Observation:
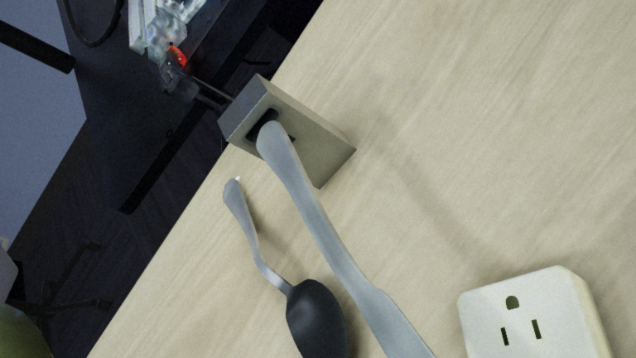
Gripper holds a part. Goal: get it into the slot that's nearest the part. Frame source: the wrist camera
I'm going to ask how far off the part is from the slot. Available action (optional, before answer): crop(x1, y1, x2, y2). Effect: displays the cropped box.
crop(190, 80, 340, 230)
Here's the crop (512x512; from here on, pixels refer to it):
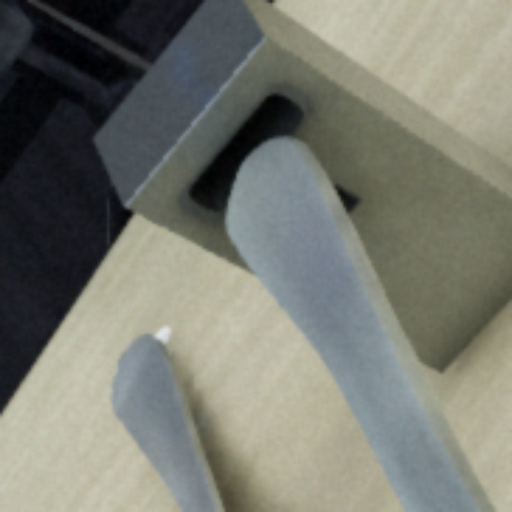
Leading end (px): [251, 162]
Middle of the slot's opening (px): [247, 154]
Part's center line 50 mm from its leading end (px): [366, 357]
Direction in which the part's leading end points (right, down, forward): [-0.41, -0.63, 0.66]
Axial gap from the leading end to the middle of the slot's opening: 3.2 mm
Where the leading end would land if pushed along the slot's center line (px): [245, 151]
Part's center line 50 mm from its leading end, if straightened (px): [357, 349]
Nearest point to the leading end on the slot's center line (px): [253, 164]
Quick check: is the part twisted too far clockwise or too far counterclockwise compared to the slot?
counterclockwise
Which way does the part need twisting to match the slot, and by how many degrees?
Clockwise, 7°
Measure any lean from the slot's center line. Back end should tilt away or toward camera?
toward
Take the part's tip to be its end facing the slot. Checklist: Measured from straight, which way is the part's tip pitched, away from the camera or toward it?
The tip is pitched 3° toward the camera.
